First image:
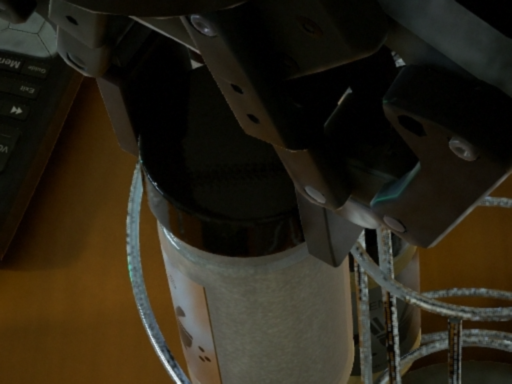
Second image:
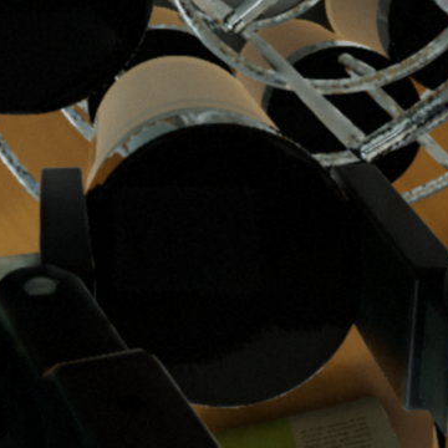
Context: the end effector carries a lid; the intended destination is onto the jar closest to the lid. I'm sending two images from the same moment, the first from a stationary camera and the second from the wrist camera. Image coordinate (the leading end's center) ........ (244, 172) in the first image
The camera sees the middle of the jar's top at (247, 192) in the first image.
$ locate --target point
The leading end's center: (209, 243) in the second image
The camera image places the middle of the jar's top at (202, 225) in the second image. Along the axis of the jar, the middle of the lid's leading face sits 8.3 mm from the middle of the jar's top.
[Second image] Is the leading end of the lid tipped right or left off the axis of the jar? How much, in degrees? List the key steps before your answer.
Leading end at (209, 243)
10 mm back along its center line: (218, 261)
If it were straight, that would be at (215, 264)
The difference has a component of 4.3 px right
At about 6.31 px/mm, that's 4.3 / 6.31 = 0.7 mm
Its tail end leans asin(0.7 / 10) = 4° that way, so its leading end points left
Answer: 4 degrees left
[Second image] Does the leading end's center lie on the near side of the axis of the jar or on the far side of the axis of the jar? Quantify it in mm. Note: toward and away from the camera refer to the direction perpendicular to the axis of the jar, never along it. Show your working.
The second image: leading end at (209, 243), jar at (202, 225)
The first image: leading end at (244, 172), jar at (247, 192)
Let g be the gap along the axis, d the offset away from the second image's camera, and s the offset to the right in the second image
s ≈ 0.2 mm
In the second image it looks 3.0 mm out along the axis: 0.32 g + 0.95 d = 3.0
In the first image it looks 4.4 mm out along the axis: 0.59 g - 0.73 d - 0.35 s = 4.4
Solving: g = 8.1 mm, d = 0.4 mm
Answer: 0.4 mm to the far side
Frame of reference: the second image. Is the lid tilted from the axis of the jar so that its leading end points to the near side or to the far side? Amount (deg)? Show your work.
Leading end at (209, 243)
10 mm back along its center line: (218, 261)
If it were straight, that would be at (215, 264)
The difference has a component of 1.8 px to the near side
At about 6.22 px/mm, that's 1.8 / 6.22 = 0.3 mm
Its tail end leans asin(0.3 / 10) = 2° that way, so its leading end points to the far side
Answer: 2 degrees to the far side
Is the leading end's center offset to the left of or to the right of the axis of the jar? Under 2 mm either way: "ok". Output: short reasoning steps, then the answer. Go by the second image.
Leading end at (209, 243), jar at (202, 225)
Gap along the axis ≈ 8.3 mm
Pushed straight on, it lands at (204, 227)
Its miss has a component of 1.2 px right
Scale that way ≈ 5.63 px/mm
Offset = 1.2 / 5.63 = 0.2 mm
Answer: ok
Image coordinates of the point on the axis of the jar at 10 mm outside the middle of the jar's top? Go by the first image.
(243, 165)
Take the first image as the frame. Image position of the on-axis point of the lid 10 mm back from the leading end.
(244, 144)
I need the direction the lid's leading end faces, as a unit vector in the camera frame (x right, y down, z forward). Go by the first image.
[0.01, 0.59, 0.81]
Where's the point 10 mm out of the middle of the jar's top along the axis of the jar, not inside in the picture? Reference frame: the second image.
(208, 244)
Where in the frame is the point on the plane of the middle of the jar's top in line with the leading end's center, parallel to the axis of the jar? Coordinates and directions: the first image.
(248, 194)
